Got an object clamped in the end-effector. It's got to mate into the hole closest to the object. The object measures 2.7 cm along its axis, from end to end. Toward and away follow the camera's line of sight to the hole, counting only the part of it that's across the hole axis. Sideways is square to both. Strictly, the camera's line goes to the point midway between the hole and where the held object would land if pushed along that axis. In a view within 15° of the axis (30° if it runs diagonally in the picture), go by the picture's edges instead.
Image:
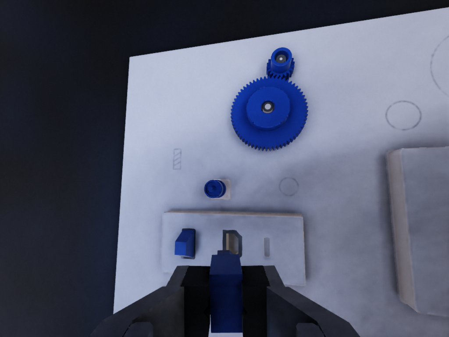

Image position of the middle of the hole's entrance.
(232,245)
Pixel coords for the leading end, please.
(226,266)
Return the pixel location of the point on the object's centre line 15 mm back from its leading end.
(226,284)
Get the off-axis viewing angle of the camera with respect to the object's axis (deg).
26
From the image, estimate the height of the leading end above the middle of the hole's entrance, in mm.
58.4
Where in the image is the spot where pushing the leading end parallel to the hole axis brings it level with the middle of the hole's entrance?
(240,238)
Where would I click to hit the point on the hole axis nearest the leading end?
(212,277)
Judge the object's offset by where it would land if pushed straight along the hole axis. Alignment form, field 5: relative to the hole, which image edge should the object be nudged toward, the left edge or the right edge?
Left edge
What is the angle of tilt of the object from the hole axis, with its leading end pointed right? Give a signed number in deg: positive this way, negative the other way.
-13
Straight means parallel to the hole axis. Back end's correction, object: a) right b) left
b
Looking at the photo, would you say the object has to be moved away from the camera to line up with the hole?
Yes
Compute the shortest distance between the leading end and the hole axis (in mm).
9.0
